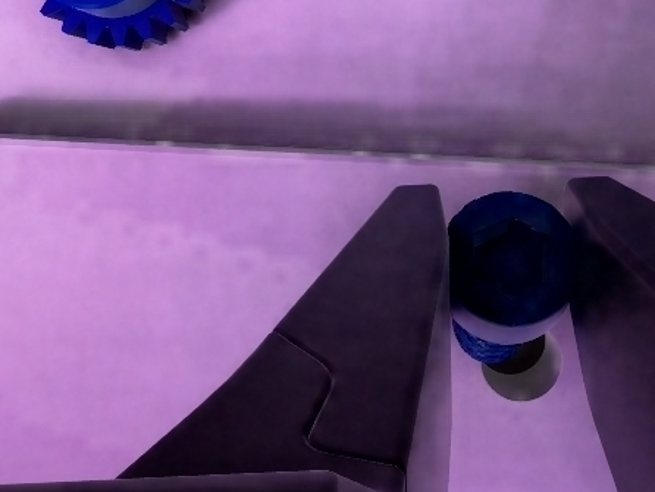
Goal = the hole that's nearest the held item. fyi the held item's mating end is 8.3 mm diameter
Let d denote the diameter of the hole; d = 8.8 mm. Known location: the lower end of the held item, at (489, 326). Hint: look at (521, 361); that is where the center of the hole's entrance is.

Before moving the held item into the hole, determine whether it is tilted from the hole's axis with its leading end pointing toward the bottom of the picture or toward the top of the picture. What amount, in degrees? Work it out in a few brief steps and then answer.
Leading end at (489, 326)
20 mm back along its center line: (501, 278)
If it were straight, that would be at (505, 363)
The difference has a component of 81.5 px toward the top of the picture
At about 10.43 px/mm, that's 81.5 / 10.43 = 7.8 mm
Its back end leans asin(7.8 / 20) = 23° that way, so its leading end points toward the bottom of the picture
Answer: Down, 23°
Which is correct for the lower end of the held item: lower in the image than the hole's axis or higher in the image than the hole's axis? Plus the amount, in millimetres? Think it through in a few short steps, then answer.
Leading end at (489, 326), hole at (521, 361)
Gap along the axis ≈ 3.3 mm
Pushed straight in, it lands at (487, 321)
Its miss has a component of 39.9 px toward the top of the picture
Scale that way ≈ 8.69 px/mm
Offset = 39.9 / 8.69 = 4.6 mm
Answer: Higher, 4.6 mm
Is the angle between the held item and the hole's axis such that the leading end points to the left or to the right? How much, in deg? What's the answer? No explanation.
0°
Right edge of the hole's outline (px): (560, 361)
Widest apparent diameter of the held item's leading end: 75 px
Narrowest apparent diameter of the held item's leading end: 71 px
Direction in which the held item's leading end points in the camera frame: [0.04, 0.39, 0.92]
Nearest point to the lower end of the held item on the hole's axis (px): (524, 367)
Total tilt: 23°
